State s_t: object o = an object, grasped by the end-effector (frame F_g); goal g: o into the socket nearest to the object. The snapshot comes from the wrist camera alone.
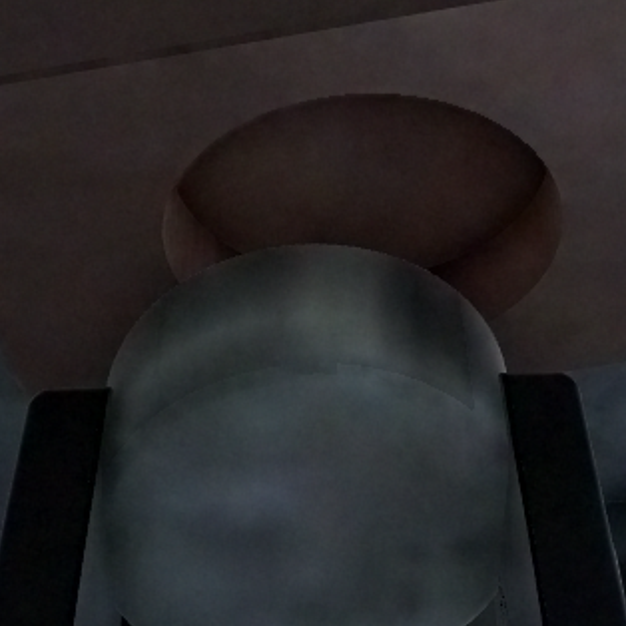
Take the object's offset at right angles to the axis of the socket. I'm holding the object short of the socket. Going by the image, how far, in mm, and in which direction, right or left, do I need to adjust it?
5 mm, right

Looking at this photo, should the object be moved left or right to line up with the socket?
It should be moved right.

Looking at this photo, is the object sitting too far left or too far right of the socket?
It's sitting too far left.

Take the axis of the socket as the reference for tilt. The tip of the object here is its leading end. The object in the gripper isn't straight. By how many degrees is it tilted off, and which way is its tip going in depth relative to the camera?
14°, tip away from the camera

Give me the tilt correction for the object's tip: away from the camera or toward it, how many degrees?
Toward the camera, 14°

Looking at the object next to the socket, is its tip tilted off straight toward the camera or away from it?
Its tip is tilted off away from the camera.

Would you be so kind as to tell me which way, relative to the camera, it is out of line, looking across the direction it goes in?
Away from the camera

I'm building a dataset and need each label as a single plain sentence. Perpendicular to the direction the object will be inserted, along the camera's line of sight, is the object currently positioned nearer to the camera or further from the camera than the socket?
It is positioned further from the camera.
